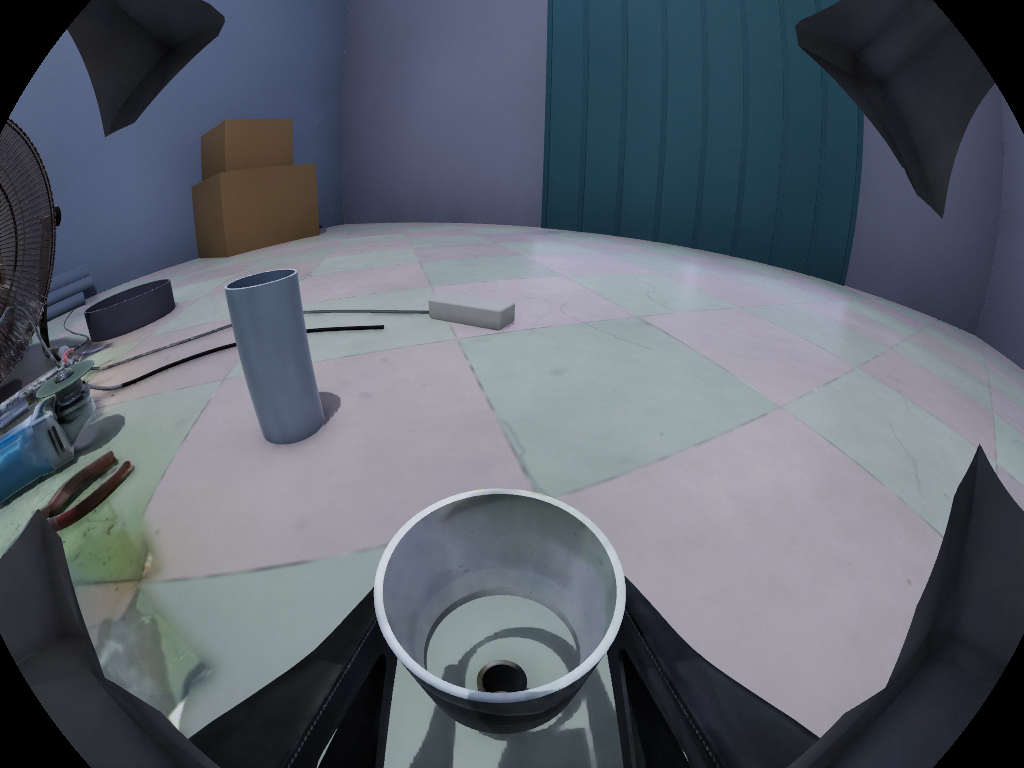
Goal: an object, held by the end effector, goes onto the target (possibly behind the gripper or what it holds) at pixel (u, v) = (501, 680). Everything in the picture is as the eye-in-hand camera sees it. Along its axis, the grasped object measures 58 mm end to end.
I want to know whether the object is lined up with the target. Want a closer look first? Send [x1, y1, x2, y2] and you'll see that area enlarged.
[330, 468, 630, 768]
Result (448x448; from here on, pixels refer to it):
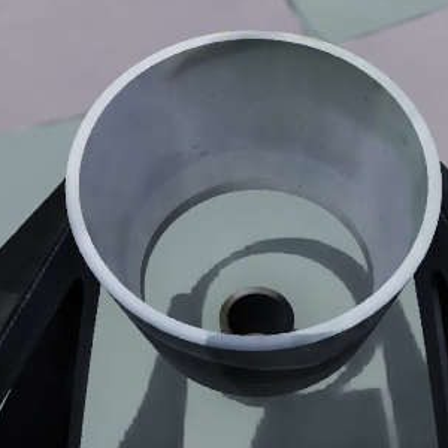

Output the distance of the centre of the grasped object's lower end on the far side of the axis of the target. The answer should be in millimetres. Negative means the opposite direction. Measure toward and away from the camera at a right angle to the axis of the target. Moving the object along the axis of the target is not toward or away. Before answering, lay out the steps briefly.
Bottom at (257, 284), target at (256, 317)
Gap along the axis ≈ 16.1 mm
Pushed straight on, it lands at (256, 307)
Its miss has a component of 10.2 px away from the camera
Scale that way ≈ 3.58 px/mm
Offset = 10.2 / 3.58 = 2.8 mm
Answer: 2.8

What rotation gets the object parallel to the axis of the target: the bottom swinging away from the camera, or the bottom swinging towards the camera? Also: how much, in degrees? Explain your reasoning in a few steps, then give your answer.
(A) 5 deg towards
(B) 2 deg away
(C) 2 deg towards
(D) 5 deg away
If it were straight, the object would be seen about 22° from end-on
It's seen about 17° from end-on
Its upper end leans 22 - 17 = 5° towards the camera, so its bottom points away from the camera
Answer: A

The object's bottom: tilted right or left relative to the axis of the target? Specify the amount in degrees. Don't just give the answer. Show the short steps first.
Bottom at (257, 284)
50 mm back along its center line: (253, 191)
If it were straight, that would be at (259, 167)
The difference has a component of 4.9 px left
At about 6.5 px/mm, that's 4.9 / 6.5 = 0.8 mm
Its upper end leans asin(0.8 / 50) = 1° that way, so its bottom points right
Answer: Right, 1 deg
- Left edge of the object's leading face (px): (136, 277)
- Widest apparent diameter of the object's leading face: 243 px
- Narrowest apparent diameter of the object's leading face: 213 px
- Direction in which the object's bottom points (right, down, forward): [-0.01, 0.84, 0.54]
